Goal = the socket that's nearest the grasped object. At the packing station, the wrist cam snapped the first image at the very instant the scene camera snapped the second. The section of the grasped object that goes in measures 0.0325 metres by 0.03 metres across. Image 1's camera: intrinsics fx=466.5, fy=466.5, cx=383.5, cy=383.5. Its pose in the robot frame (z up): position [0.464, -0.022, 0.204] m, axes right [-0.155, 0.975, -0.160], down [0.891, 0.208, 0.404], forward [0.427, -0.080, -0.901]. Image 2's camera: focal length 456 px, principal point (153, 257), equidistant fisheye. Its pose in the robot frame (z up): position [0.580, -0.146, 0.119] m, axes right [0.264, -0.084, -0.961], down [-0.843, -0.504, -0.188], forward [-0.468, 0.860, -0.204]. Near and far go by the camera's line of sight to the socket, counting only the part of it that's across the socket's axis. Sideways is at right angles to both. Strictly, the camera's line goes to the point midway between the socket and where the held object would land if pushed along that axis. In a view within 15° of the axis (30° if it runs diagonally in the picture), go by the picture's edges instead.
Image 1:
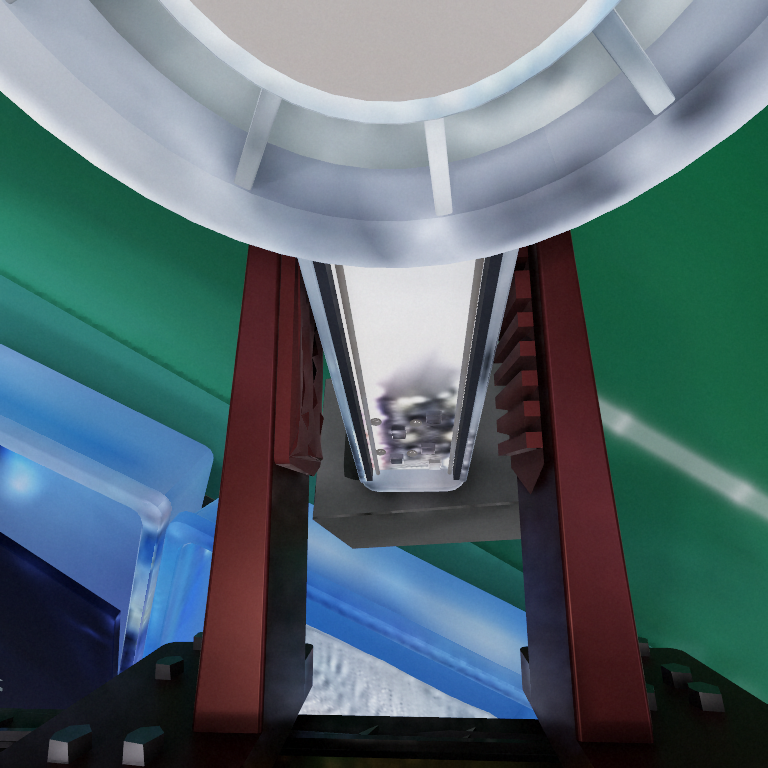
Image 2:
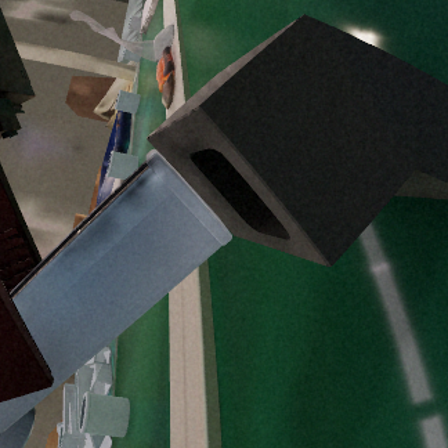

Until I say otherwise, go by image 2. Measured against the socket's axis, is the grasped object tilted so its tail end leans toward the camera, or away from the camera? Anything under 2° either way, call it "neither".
Away
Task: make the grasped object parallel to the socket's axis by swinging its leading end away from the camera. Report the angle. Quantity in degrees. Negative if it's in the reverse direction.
12
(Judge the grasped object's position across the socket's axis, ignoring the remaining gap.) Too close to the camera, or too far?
Too far.
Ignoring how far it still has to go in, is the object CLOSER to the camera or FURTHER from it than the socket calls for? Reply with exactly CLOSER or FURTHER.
FURTHER
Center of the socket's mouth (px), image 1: (390, 429)
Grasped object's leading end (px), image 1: (412, 440)
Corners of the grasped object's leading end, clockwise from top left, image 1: (363, 394), (458, 392), (467, 492), (359, 493)
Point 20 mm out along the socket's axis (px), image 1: (372, 398)
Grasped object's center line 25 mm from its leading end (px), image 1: (410, 395)
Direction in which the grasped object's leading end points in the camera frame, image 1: [0.06, 0.55, 0.83]
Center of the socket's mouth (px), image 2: (237, 194)
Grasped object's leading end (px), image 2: (192, 189)
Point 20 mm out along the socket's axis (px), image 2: (187, 243)
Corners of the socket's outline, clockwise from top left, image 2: (185, 154), (216, 146), (296, 242), (252, 230)
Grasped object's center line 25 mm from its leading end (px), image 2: (131, 245)
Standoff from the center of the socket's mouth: 7.2 mm
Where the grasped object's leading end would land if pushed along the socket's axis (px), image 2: (209, 173)
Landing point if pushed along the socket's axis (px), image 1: (417, 450)
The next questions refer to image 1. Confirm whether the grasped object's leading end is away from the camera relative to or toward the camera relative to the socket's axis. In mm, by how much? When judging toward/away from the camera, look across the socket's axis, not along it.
11.3 mm toward
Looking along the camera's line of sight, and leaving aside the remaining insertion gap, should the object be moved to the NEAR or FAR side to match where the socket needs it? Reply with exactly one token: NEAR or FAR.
FAR
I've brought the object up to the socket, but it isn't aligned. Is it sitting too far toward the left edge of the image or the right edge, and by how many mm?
The right edge, 4.3 mm
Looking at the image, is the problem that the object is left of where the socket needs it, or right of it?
It's right of it.
